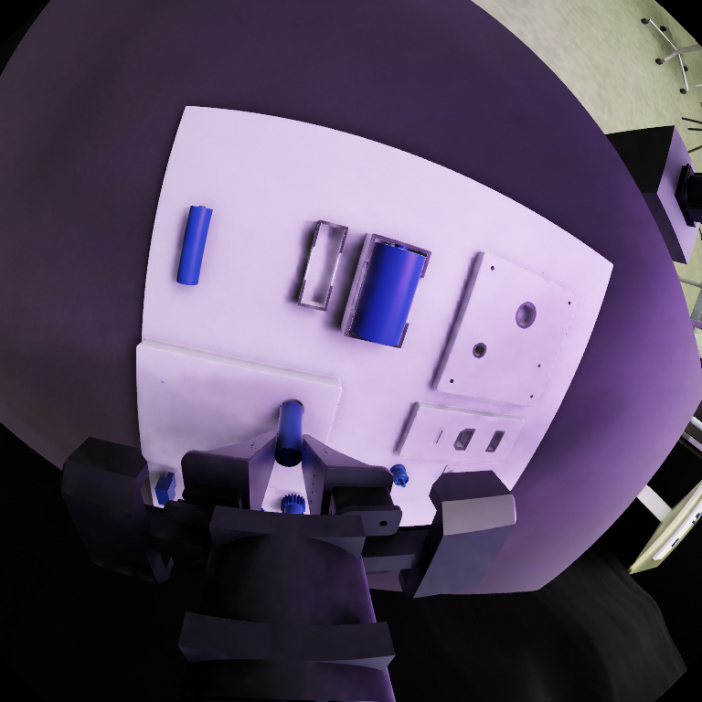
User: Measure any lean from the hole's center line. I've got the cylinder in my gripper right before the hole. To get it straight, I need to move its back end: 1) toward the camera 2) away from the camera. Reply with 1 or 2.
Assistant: 1
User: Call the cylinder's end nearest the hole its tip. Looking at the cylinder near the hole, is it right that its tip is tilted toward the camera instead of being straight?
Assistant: Yes
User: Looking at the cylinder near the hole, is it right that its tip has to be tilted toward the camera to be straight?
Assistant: No
